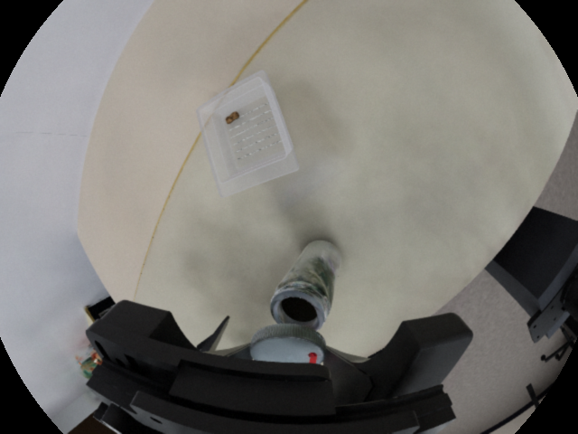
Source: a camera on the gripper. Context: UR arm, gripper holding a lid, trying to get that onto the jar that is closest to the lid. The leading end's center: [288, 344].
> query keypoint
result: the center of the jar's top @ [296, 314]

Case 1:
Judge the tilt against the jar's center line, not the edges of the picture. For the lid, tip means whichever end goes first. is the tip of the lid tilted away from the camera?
no
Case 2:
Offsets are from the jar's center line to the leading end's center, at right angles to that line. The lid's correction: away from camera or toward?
Toward the camera.
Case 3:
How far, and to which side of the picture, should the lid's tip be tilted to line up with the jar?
17° to the right
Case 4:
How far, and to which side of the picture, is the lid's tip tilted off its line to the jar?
17° to the left
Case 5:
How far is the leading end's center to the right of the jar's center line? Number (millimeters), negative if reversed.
4.2
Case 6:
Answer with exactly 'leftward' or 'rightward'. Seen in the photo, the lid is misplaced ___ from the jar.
rightward
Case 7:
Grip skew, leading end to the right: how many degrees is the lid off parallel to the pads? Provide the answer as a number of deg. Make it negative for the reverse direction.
1
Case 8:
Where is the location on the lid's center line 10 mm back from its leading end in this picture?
[287, 356]
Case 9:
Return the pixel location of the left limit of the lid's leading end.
[251, 337]
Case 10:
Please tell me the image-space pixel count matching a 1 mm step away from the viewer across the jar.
0.9
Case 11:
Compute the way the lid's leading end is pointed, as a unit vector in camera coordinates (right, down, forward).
[0.05, -0.39, 0.92]
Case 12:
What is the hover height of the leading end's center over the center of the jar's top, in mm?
25.3
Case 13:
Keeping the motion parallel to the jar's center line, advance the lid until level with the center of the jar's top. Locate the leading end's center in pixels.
[298, 323]
